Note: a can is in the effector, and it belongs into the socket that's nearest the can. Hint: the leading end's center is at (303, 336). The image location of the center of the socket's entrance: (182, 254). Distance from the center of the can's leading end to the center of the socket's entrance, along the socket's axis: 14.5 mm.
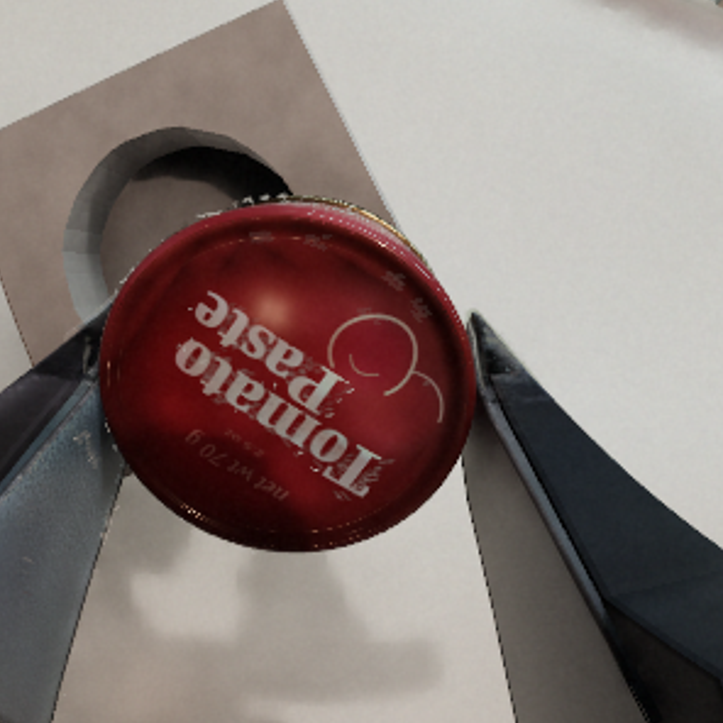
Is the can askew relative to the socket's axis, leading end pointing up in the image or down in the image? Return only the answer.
up

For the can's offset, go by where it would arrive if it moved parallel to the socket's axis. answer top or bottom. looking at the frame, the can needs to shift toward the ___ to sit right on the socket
top

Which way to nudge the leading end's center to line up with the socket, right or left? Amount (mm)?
left, 27.6 mm

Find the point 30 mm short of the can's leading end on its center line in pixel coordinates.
(287, 378)

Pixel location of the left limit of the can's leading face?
(163, 327)

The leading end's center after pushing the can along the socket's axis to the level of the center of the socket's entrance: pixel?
(309, 329)

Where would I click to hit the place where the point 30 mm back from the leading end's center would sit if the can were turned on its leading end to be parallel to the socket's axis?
(286, 357)
